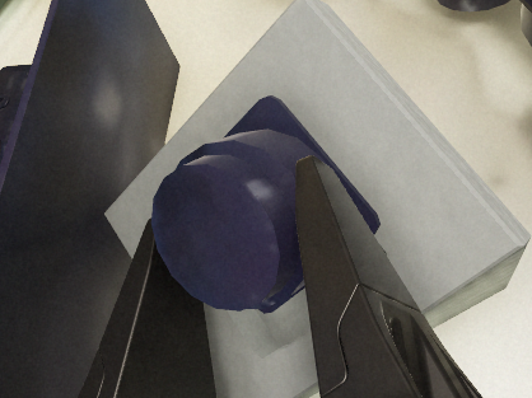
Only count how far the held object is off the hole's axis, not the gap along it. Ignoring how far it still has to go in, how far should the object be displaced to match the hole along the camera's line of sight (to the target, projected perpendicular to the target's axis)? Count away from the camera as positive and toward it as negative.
+5.0 mm

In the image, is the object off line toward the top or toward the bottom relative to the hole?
Toward the top

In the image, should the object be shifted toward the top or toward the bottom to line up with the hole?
Toward the bottom

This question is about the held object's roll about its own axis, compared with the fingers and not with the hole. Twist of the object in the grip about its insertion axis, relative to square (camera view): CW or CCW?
CCW

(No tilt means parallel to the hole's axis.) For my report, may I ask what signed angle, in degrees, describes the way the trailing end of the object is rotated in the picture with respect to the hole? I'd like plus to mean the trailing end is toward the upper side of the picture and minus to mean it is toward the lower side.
-9°

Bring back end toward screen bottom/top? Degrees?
Toward screen top, 9°
